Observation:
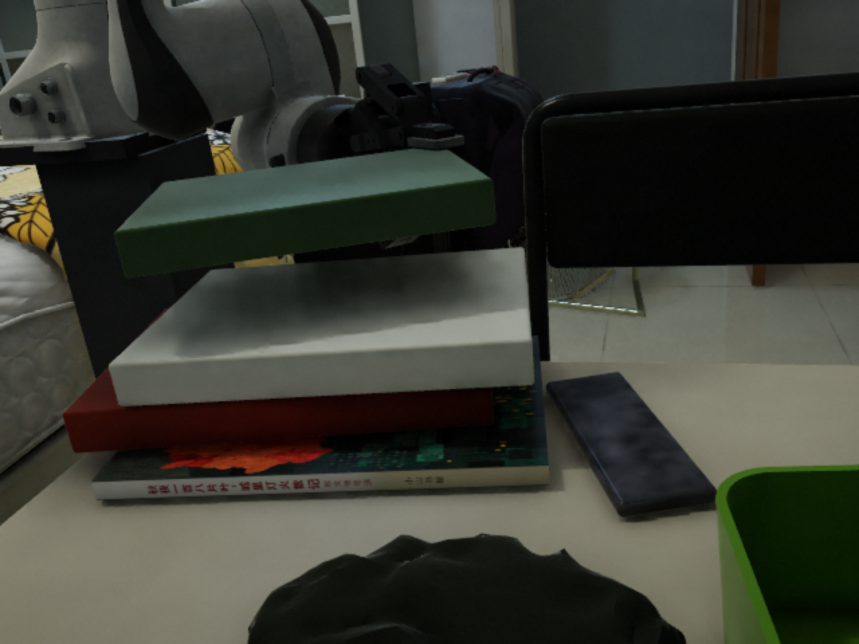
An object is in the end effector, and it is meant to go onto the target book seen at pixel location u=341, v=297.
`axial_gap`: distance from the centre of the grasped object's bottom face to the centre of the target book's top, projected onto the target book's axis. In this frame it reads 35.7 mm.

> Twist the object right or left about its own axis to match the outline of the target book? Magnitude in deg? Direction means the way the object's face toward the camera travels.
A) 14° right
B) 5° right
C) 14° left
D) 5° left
C
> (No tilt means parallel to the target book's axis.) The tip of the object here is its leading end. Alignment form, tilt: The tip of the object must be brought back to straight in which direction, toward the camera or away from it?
The tip must be brought back 2° away from the camera.
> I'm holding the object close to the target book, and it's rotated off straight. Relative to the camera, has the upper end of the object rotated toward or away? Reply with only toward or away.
away
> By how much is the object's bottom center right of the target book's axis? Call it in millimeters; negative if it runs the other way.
-9.1
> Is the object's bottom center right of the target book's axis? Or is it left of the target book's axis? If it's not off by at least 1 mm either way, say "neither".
left
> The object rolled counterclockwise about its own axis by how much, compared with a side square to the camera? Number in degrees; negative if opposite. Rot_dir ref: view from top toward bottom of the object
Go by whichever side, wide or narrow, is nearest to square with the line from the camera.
-1
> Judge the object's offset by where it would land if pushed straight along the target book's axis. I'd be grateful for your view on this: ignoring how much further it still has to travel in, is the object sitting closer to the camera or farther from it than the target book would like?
farther
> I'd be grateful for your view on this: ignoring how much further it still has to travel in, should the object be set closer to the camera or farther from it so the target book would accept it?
closer
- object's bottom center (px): (312, 220)
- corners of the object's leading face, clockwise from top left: (170, 217), (445, 179), (497, 224), (124, 279)
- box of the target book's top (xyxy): [105, 245, 531, 365]
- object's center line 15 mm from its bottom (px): (308, 194)
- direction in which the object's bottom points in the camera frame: [0.11, 0.93, 0.34]
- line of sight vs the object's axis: 78°
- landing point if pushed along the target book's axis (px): (322, 280)
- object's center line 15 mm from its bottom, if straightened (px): (308, 194)
